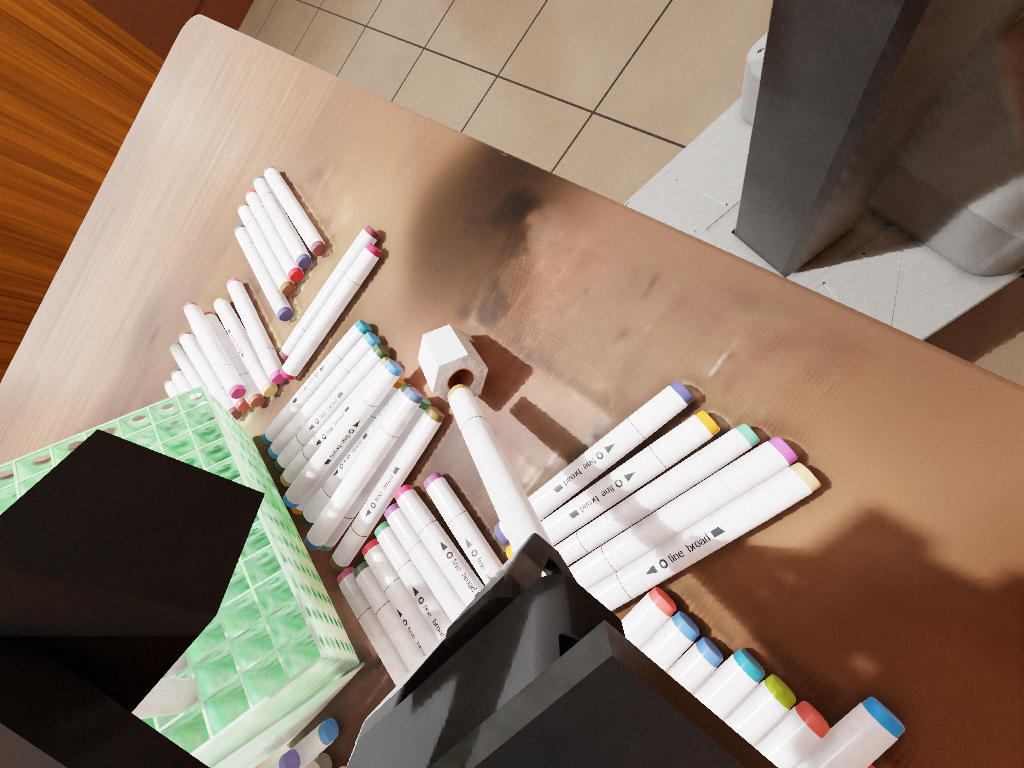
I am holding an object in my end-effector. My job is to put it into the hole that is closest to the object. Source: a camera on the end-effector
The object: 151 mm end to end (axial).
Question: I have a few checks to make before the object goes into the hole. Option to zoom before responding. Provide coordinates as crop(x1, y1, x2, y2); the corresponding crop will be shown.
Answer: crop(390, 340, 500, 450)
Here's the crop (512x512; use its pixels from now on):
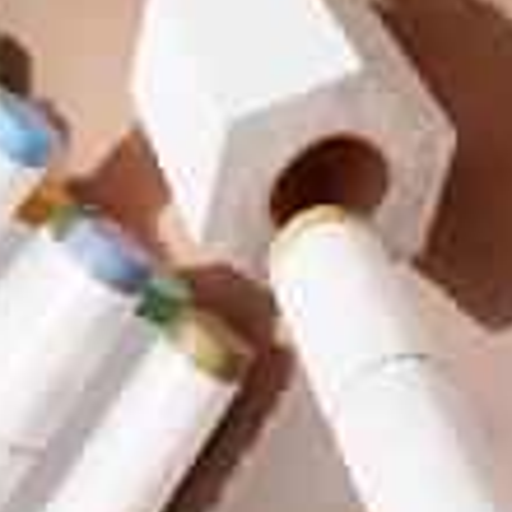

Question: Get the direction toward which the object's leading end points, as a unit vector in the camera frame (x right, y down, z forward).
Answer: [-0.37, -0.54, 0.75]

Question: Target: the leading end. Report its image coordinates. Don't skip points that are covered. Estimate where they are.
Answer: [314, 245]

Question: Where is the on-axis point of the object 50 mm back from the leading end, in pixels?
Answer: [427, 478]

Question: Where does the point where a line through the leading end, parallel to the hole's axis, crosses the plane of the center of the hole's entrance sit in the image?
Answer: [304, 226]

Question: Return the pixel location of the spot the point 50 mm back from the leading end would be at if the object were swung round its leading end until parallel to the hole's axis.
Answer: [431, 474]

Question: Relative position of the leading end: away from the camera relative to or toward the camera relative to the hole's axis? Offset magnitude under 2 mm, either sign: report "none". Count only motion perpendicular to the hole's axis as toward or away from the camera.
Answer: Away

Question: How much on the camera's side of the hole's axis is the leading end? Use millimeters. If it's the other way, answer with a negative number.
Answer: -3.6

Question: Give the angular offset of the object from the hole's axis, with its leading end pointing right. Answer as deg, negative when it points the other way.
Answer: 1

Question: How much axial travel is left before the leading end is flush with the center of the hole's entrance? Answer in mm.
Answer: 5.0 mm

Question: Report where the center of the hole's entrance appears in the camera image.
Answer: [329, 190]

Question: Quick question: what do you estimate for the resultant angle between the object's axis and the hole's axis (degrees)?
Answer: 1°
